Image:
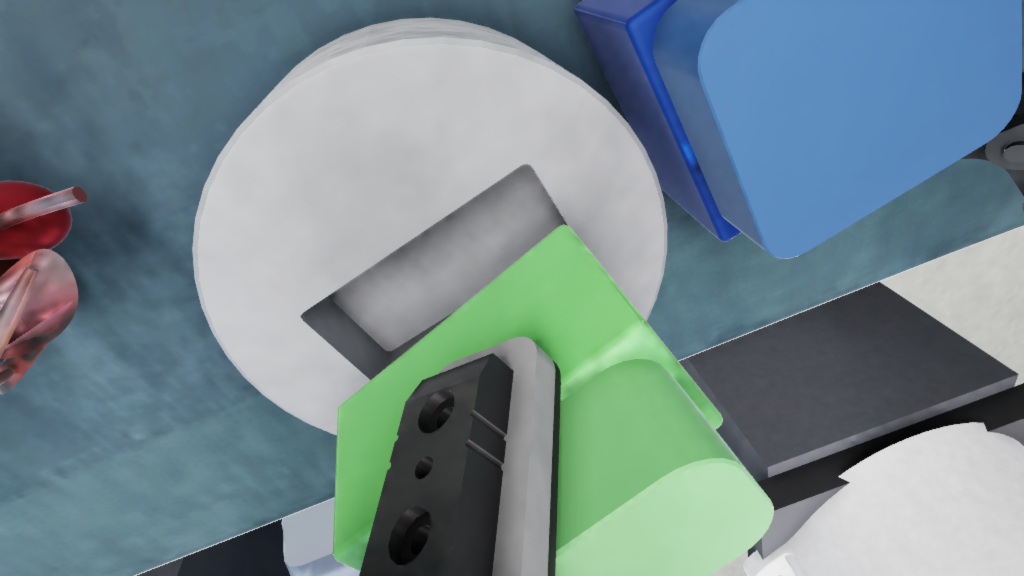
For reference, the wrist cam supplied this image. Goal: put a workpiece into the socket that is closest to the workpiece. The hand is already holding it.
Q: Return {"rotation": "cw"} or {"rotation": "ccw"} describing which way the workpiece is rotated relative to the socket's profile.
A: {"rotation": "ccw"}
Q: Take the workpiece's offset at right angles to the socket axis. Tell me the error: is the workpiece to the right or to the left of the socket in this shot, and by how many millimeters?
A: To the right, 6 millimeters
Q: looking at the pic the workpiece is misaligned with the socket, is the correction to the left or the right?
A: to the left
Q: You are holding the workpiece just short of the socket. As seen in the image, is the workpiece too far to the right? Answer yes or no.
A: Yes
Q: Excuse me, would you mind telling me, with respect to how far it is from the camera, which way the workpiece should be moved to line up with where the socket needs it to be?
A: Nearer the camera
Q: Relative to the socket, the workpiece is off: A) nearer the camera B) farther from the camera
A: B
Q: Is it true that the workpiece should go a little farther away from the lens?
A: No
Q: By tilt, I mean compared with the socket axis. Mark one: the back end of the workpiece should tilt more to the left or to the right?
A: left
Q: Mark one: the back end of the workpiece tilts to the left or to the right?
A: right
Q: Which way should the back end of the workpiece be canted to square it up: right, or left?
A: It should be canted left.
